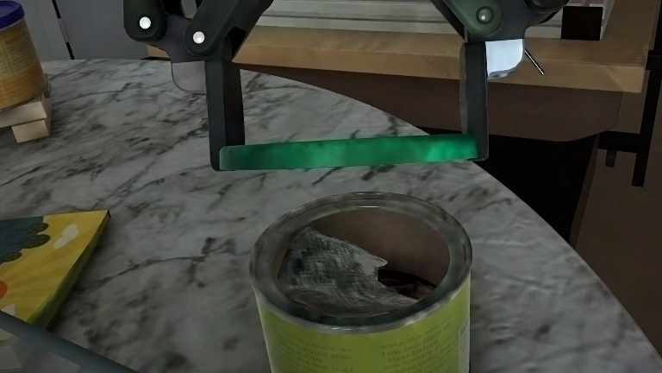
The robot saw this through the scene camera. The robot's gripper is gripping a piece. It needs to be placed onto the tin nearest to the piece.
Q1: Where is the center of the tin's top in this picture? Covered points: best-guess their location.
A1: (358, 249)

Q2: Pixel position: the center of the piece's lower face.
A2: (348, 162)

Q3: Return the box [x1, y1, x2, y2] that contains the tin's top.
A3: [249, 190, 472, 328]

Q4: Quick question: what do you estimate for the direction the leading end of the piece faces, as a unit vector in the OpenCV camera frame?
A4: [0.05, 1.00, 0.06]

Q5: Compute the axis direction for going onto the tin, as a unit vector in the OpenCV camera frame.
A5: [0.10, 0.85, 0.51]

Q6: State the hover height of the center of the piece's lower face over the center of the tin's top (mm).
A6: 40 mm

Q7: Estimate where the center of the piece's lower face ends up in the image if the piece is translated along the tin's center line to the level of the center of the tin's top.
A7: (358, 255)

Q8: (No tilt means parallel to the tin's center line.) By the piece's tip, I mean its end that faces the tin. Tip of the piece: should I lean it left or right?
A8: Right.

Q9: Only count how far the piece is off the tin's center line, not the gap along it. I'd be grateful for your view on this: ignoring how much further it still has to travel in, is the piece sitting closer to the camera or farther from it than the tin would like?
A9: closer

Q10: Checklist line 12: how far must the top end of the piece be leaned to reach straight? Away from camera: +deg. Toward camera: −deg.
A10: -27°

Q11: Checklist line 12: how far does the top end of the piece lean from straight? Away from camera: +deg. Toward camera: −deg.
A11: 27°
